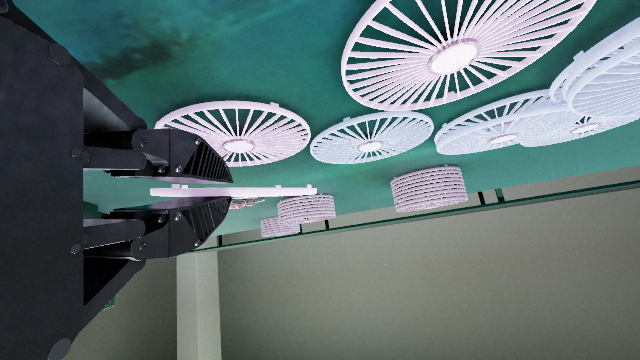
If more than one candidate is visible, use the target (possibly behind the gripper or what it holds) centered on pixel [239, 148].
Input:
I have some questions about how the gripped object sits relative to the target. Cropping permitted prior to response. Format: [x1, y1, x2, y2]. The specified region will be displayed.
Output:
[160, 90, 360, 290]
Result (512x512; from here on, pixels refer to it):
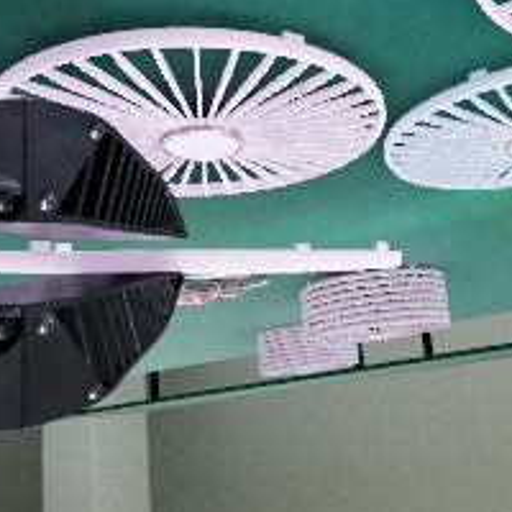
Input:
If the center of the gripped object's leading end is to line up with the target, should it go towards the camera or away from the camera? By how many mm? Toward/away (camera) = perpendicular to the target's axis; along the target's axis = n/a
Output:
Unclear from this view: probably between 2.0 mm away and 13.0 mm away. A closer look or another angle would help.
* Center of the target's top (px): (202, 148)
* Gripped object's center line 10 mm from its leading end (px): (206, 270)
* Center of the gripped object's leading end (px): (206, 242)
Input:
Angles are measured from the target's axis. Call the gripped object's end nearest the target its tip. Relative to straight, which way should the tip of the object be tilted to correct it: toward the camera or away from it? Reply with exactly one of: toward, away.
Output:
away
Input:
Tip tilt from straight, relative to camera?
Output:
14° toward the camera.
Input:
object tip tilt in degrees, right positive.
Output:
4
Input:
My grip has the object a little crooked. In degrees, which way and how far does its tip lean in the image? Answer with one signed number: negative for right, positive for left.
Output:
-4°
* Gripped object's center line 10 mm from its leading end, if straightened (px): (208, 269)
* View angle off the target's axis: 68°
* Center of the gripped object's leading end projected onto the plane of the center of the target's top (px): (200, 144)
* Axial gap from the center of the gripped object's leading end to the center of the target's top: 37.9 mm
